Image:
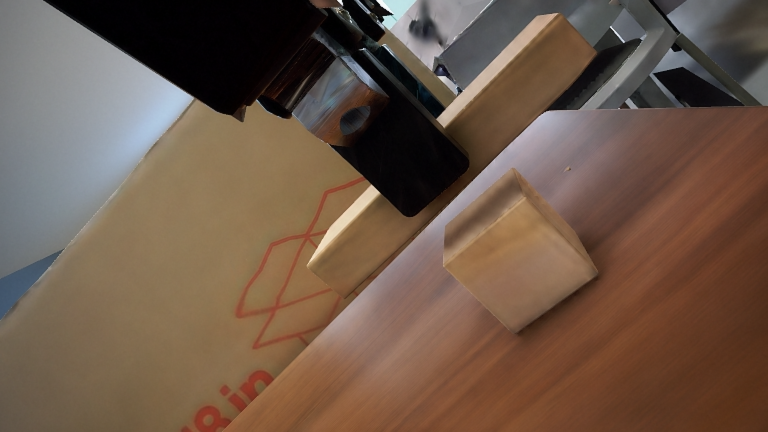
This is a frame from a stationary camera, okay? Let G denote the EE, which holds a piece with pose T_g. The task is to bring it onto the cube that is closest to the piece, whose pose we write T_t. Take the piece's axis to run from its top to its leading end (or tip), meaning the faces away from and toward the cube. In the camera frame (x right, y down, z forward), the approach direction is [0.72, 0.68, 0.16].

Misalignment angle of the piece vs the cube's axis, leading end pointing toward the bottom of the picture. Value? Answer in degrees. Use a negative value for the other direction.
-1
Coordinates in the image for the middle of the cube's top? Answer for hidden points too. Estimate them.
(479, 213)
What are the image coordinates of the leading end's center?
(457, 178)
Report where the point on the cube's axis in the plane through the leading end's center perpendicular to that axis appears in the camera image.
(451, 185)
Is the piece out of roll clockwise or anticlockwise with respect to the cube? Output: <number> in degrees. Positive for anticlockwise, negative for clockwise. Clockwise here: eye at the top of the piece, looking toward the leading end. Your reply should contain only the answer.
1
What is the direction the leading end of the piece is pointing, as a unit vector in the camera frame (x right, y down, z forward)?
[0.73, 0.67, 0.16]
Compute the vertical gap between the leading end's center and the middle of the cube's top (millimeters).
11 mm
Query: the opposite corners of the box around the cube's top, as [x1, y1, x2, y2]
[440, 164, 526, 267]
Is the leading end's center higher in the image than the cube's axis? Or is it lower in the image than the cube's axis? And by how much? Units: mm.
Higher, 3 mm
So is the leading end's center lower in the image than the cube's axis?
No
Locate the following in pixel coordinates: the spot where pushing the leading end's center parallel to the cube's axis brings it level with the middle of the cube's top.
(485, 206)
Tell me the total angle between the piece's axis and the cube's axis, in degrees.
1°
